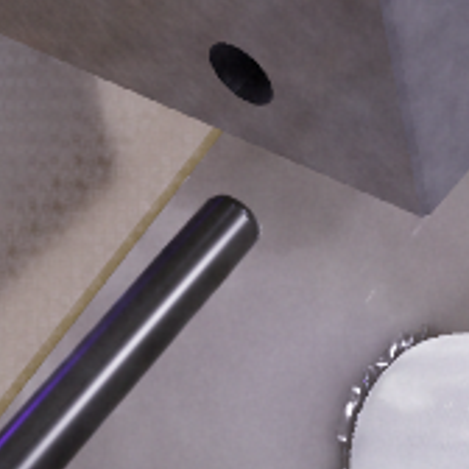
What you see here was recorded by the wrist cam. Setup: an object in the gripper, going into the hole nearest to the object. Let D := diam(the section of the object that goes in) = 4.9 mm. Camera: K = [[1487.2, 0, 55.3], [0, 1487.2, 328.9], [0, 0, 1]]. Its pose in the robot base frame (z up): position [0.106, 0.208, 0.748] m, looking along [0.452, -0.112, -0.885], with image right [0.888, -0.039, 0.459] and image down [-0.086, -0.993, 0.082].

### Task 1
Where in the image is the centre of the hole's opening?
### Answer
(240, 74)
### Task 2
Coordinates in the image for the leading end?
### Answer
(240, 211)
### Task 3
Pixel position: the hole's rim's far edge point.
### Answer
(228, 89)
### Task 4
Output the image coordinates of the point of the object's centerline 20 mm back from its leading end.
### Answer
(53, 425)
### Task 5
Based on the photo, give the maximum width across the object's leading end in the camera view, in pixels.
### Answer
66 px
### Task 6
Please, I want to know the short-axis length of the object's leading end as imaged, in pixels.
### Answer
26 px
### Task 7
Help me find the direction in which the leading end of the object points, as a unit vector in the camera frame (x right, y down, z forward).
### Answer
[0.64, -0.72, 0.26]
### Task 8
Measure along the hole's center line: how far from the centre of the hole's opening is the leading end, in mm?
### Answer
7.6 mm
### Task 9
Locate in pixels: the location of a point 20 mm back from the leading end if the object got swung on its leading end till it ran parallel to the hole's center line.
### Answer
(49, 419)
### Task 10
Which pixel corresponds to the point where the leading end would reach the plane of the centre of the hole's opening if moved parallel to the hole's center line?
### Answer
(308, 138)
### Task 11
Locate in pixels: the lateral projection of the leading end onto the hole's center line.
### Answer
(171, 146)
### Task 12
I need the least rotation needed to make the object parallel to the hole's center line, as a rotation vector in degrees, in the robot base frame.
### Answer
[0, 0, -2]
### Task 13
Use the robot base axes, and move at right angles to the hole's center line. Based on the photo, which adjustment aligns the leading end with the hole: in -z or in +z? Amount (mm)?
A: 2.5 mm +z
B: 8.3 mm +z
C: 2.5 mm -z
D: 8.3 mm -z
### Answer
C
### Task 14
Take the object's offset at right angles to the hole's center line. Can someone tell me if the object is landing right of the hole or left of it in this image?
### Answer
It's landing right of it.
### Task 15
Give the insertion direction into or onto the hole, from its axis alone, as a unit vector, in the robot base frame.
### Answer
[0.77, 0.64, 0.00]
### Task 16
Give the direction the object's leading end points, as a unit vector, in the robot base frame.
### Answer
[0.75, 0.66, 0.00]
